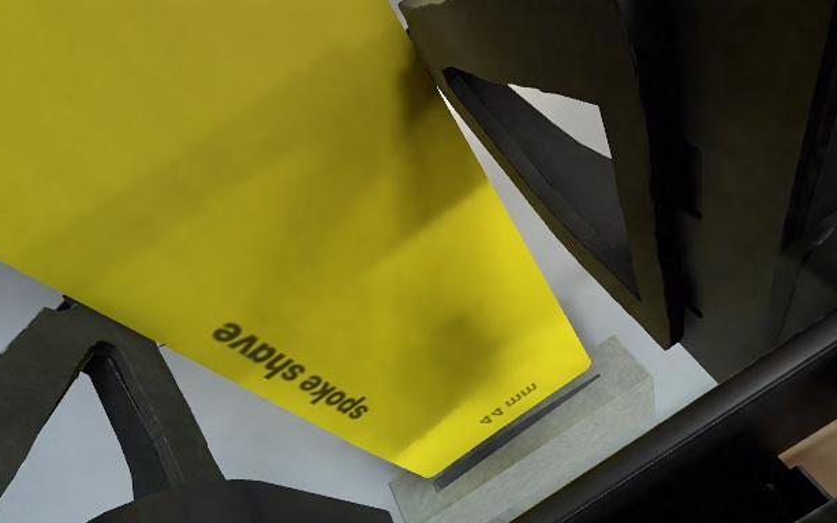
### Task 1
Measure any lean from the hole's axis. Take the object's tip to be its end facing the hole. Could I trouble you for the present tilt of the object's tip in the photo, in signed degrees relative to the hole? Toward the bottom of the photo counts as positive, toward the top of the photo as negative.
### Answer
+2°
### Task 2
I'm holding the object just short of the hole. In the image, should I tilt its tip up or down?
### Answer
Up
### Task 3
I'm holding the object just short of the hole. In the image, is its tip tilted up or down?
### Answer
Down
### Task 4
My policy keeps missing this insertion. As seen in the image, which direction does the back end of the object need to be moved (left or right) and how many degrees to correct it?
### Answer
Right, 6 degrees
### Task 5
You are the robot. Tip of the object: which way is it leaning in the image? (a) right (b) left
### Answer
a
